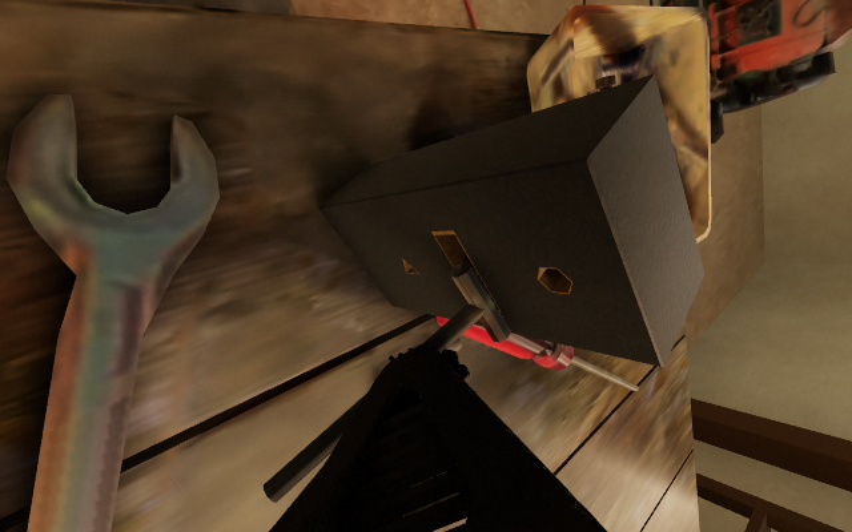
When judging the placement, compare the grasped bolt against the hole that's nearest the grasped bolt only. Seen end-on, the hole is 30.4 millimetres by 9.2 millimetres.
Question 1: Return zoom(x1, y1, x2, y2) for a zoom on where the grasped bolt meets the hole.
zoom(130, 62, 600, 532)
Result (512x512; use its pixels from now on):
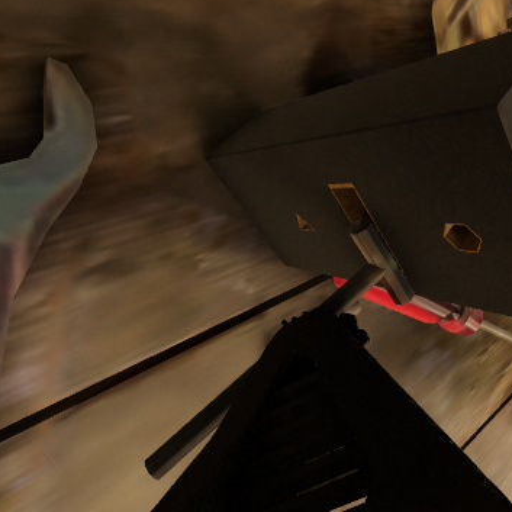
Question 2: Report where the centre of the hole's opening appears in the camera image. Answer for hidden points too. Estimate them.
[367, 230]
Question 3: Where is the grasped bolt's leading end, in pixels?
[391, 255]
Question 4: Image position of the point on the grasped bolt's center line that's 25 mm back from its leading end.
[324, 315]
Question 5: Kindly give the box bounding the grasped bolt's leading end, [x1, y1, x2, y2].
[363, 215, 417, 292]
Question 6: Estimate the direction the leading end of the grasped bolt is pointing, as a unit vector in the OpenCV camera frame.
[0.75, -0.63, 0.20]
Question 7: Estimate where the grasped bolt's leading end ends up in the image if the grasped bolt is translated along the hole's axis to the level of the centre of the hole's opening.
[394, 251]
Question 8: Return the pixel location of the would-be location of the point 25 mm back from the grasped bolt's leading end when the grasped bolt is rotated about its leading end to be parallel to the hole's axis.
[338, 323]
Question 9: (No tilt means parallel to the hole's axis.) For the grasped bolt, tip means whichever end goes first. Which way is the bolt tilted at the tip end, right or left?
Right
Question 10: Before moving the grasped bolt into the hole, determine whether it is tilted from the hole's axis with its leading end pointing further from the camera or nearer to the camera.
Nearer
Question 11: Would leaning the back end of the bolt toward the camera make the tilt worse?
No
